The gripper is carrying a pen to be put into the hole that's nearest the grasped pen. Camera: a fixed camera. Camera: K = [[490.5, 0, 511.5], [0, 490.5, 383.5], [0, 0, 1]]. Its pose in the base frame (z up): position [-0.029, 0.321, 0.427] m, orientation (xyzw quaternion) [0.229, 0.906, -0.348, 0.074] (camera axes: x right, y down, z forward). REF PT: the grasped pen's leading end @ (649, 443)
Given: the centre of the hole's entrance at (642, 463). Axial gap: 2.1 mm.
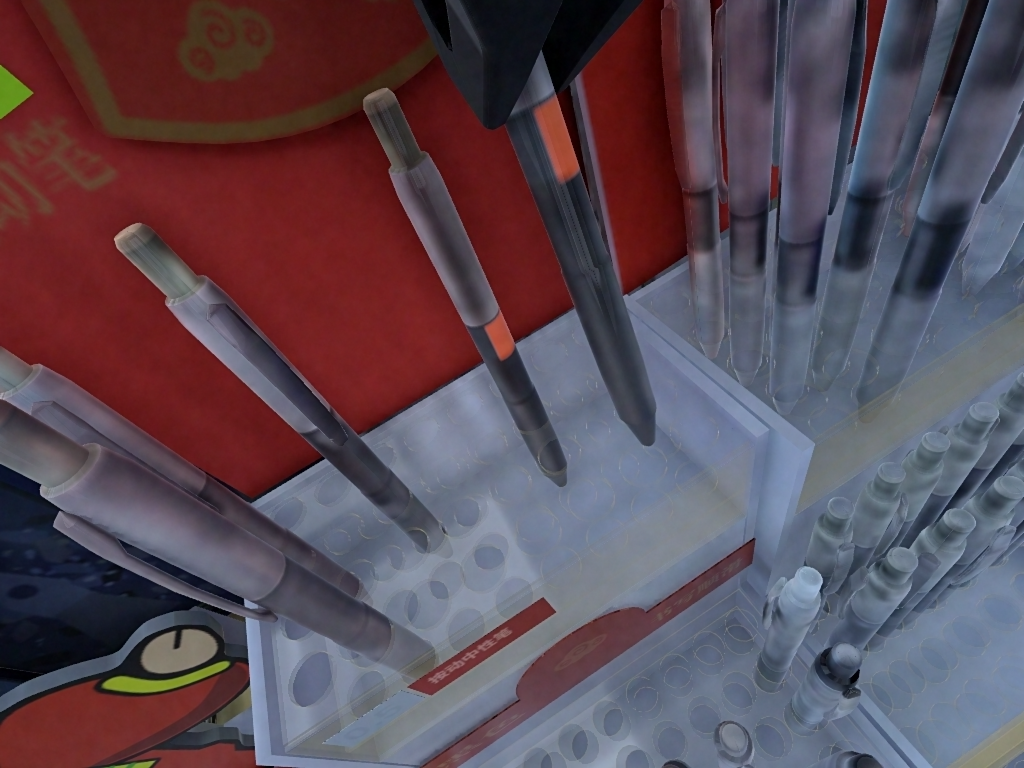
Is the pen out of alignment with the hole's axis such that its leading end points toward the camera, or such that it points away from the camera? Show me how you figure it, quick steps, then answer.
Leading end at (649, 443)
50 mm back along its center line: (595, 294)
If it were straight, that would be at (628, 317)
The difference has a component of 34.6 px away from the camera
At about 3.28 px/mm, that's 34.6 / 3.28 = 10.5 mm
Its top leans asin(10.5 / 50) = 12° that way, so its leading end points toward the camera
So: Toward
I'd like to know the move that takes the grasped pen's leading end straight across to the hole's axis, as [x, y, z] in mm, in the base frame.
[4.3, 3.4, 0.0]
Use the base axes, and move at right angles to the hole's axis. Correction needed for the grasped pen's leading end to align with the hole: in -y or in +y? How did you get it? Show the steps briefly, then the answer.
Move right ≈ -2.6 mm, along [-0.92, 0.39, 0.00]
Move away from the camera ≈ -4.8 mm, along [-0.39, -0.92, 0.00]
y: -2.6 × 0.39 + -4.8 × -0.92 = 3.4 mm
So: +y
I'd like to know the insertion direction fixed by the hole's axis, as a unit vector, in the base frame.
[0.00, 0.00, -1.00]
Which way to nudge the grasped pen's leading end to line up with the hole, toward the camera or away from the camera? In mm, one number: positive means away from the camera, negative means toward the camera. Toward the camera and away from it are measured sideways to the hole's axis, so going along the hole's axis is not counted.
-4.8
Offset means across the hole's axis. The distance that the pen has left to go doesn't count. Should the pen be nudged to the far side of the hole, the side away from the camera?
No
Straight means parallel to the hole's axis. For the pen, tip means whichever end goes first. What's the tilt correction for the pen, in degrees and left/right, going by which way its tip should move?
7° left
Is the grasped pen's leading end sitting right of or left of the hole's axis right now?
Right
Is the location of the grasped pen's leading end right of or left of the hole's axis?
Right
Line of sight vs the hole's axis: 28°
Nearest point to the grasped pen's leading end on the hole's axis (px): (642, 459)
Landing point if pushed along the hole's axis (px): (649, 447)
